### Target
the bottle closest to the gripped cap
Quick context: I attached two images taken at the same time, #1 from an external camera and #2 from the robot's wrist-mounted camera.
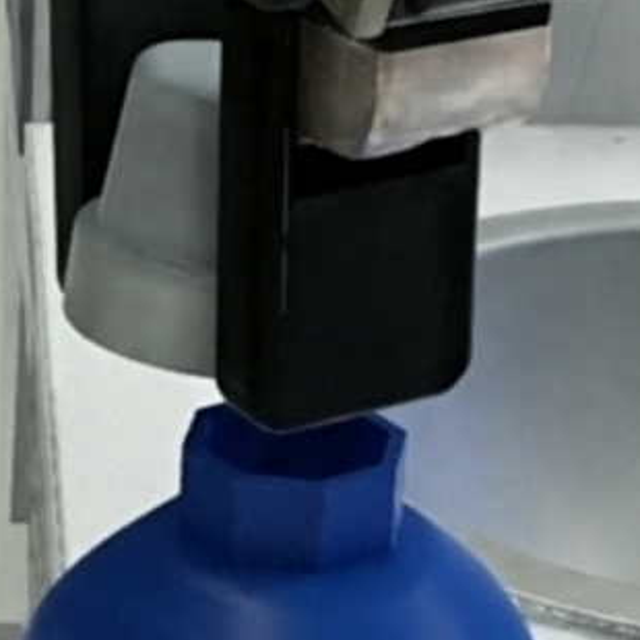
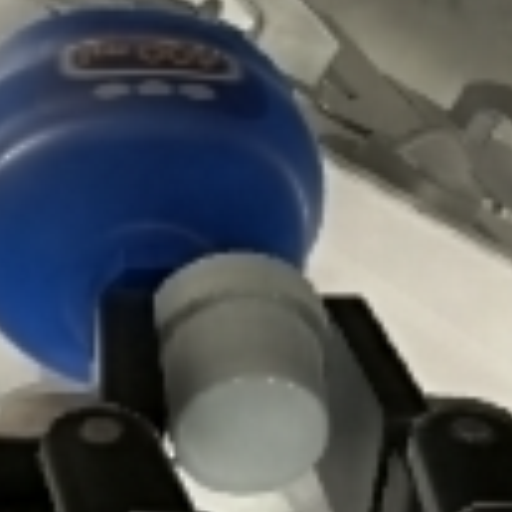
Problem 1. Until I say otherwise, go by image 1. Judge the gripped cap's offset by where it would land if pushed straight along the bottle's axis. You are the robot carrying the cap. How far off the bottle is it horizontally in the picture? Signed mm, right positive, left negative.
-8.1 mm
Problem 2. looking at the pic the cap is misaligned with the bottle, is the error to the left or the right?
to the left
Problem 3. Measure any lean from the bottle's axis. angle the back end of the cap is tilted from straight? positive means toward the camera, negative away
-4°
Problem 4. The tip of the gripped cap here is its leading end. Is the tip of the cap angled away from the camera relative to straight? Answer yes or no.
no
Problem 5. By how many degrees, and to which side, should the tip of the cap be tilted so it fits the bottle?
7° to the right
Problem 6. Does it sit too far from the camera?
Yes.
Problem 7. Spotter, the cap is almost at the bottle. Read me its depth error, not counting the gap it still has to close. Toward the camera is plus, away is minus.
-7.0 mm
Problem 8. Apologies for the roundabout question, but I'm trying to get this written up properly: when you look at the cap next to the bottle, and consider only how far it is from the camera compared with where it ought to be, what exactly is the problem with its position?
It's too far from the camera
